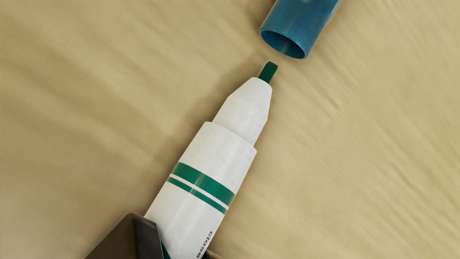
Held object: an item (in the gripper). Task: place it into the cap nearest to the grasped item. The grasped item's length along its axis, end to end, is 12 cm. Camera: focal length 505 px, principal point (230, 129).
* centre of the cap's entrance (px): (282, 44)
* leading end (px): (274, 61)
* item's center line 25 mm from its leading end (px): (229, 139)
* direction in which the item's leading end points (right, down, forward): [0.49, -0.85, 0.20]
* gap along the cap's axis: 3.4 mm
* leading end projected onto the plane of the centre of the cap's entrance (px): (280, 51)
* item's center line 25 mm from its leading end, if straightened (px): (229, 141)

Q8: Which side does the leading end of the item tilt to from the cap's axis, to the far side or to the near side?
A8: far side

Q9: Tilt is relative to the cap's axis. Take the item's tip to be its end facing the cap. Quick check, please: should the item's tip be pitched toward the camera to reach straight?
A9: Yes

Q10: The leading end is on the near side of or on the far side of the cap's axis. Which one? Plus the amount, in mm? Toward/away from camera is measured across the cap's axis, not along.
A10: far side, 5.6 mm
